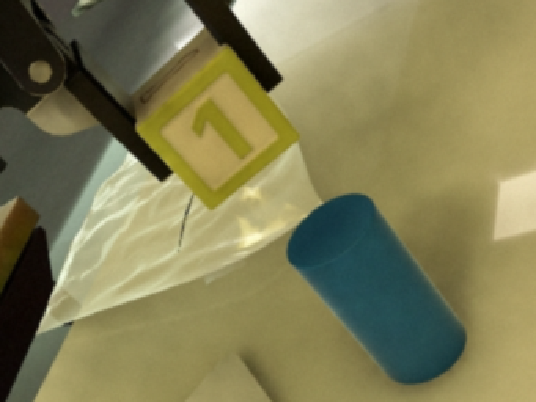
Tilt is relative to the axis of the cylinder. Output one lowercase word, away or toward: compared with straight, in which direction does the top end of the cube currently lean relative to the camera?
away
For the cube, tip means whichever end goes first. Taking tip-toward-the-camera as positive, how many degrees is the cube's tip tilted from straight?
2 degrees
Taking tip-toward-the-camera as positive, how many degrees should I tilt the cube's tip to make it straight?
-2 degrees
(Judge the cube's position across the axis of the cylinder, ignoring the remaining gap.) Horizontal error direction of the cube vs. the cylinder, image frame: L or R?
L
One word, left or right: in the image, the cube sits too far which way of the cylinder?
left
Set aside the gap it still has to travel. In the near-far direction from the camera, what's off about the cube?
It's too far from the camera.
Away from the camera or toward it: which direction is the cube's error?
Away from the camera.
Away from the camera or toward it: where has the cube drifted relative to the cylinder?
Away from it
